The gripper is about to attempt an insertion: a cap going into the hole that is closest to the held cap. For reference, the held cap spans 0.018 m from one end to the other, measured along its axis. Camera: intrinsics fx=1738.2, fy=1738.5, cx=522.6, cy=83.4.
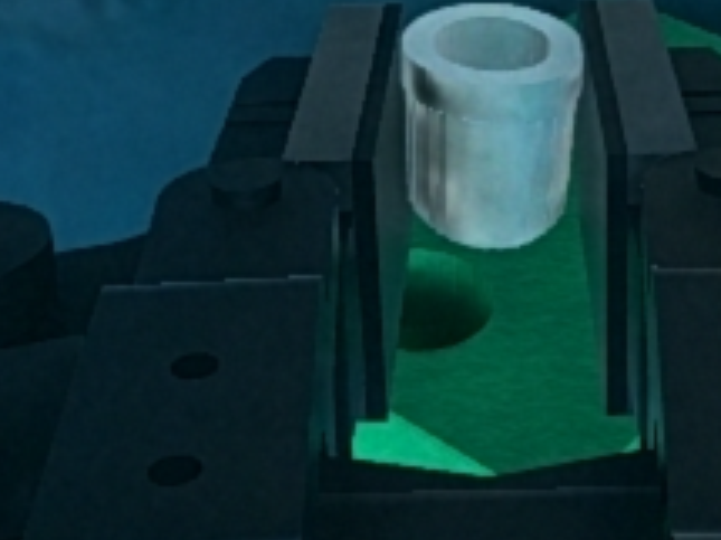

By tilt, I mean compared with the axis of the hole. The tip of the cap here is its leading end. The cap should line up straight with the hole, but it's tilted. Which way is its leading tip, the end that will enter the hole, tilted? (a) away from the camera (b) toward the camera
b

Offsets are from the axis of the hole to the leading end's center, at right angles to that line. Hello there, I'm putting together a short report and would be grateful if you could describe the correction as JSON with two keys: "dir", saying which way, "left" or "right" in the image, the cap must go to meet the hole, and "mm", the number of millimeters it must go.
{"dir": "left", "mm": 7}

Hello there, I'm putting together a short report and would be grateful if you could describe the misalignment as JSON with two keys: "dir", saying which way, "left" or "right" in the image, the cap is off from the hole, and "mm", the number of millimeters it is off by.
{"dir": "right", "mm": 7}

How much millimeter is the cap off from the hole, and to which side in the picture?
7 mm to the right

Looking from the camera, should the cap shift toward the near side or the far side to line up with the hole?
Far side
